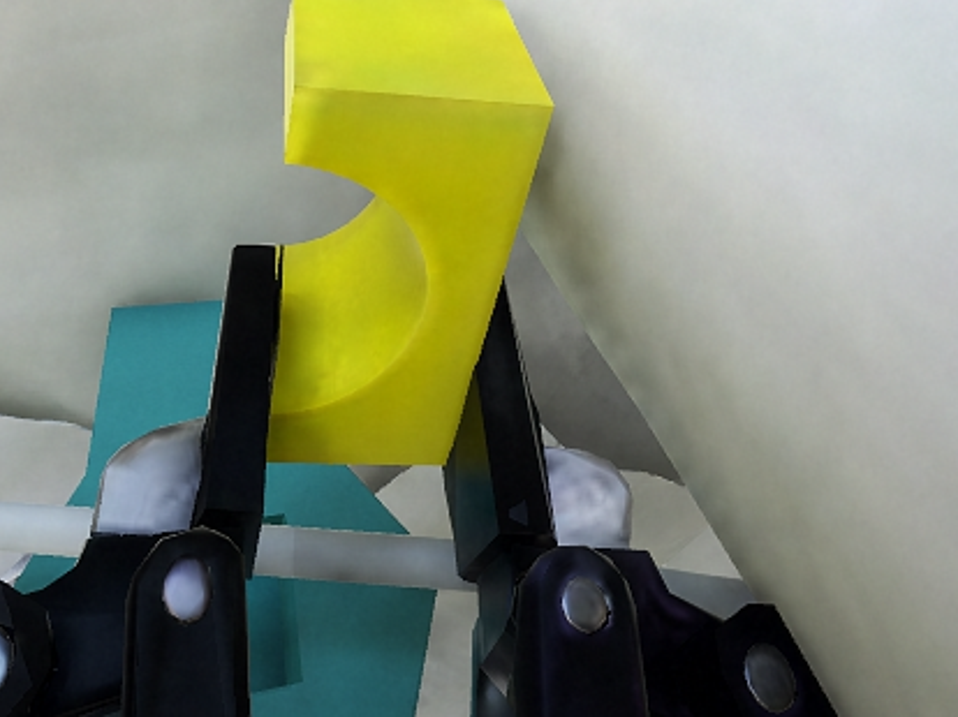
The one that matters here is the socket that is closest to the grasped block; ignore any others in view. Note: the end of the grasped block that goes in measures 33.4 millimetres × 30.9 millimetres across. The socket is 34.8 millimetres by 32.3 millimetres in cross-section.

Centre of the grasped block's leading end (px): (349, 371)
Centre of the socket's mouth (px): (225, 603)
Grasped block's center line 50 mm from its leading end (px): (403, 107)
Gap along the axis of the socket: 0.0821 m
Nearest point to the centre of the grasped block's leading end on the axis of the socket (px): (260, 328)
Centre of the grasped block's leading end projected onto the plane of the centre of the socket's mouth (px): (293, 645)
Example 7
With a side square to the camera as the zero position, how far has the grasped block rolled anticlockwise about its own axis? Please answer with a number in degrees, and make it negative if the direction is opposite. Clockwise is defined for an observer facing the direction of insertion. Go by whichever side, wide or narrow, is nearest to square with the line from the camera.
12.8
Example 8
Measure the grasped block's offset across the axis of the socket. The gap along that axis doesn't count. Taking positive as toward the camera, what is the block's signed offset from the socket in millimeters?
+5.7 mm
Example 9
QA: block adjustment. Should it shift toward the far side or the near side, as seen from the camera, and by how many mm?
Far side, 5.7 mm
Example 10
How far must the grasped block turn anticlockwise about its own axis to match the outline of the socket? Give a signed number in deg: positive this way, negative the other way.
10.6
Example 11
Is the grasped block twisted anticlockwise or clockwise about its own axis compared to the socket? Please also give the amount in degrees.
Clockwise, 10.6°
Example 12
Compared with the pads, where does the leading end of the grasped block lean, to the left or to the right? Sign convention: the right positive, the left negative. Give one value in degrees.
-0.8
